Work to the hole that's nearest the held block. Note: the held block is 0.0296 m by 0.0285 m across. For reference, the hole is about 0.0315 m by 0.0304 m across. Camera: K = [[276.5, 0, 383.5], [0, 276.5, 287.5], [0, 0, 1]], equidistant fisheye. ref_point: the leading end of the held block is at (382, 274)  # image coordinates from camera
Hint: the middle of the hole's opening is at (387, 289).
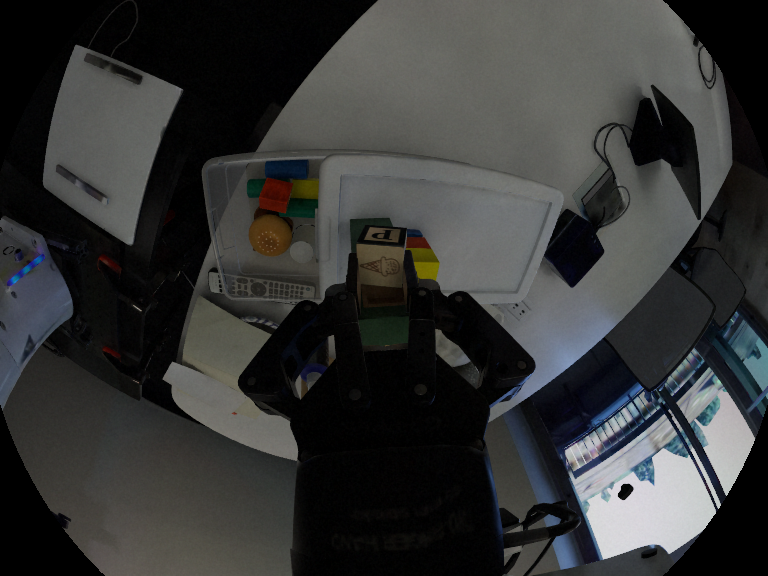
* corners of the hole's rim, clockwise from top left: (364, 279), (405, 277), (413, 301), (367, 304)
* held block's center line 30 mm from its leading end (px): (383, 235)
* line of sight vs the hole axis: 54 degrees
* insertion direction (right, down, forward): [-0.02, 0.82, 0.58]
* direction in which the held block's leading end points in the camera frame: [-0.02, 0.81, 0.58]
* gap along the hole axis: 13.0 mm
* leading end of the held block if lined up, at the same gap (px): (388, 274)
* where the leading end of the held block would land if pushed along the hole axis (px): (382, 289)

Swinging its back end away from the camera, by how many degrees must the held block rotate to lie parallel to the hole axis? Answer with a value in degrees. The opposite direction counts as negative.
0

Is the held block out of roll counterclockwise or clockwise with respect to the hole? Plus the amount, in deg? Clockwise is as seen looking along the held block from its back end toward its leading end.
clockwise, 16 degrees

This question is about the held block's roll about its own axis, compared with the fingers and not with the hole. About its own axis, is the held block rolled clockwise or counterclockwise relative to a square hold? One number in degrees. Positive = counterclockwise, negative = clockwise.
-10

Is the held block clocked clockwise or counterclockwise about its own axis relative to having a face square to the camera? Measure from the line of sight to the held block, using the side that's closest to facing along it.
clockwise

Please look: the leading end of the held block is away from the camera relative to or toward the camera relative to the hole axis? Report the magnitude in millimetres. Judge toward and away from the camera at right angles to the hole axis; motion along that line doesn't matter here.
toward, 0.2 mm

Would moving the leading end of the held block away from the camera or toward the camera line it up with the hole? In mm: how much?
away, 0.2 mm

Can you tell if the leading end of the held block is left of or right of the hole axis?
left

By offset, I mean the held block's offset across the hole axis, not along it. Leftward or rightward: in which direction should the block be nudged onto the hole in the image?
Rightward
